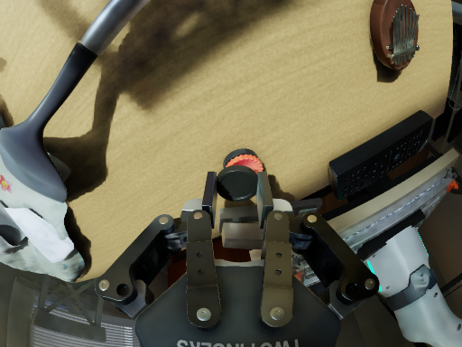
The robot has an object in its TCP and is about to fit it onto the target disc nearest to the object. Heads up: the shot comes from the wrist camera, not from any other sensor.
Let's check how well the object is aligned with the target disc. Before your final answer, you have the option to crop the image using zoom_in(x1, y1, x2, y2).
zoom_in(160, 90, 290, 220)
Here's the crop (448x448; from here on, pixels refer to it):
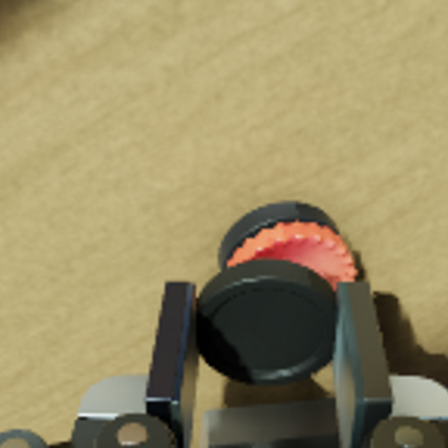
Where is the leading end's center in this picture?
[267, 315]
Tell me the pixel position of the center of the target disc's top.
[293, 289]
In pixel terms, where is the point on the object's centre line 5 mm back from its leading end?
[267, 331]
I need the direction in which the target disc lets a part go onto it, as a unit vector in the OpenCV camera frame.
[-0.18, -0.68, 0.71]
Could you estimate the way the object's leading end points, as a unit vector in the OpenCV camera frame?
[0.02, -0.65, 0.76]
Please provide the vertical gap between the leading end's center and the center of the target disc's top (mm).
14.0 mm
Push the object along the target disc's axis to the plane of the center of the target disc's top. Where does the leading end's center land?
[255, 272]
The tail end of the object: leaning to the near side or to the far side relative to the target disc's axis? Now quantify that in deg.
near side, 6 degrees
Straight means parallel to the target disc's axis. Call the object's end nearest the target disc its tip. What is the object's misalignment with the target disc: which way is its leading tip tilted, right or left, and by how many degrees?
Right, 10 degrees
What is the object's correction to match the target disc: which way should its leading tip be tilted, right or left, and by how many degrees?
Left, 10 degrees
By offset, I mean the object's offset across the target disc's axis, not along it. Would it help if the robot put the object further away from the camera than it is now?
Yes
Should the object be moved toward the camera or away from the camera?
away from the camera
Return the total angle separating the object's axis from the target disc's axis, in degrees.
12 degrees
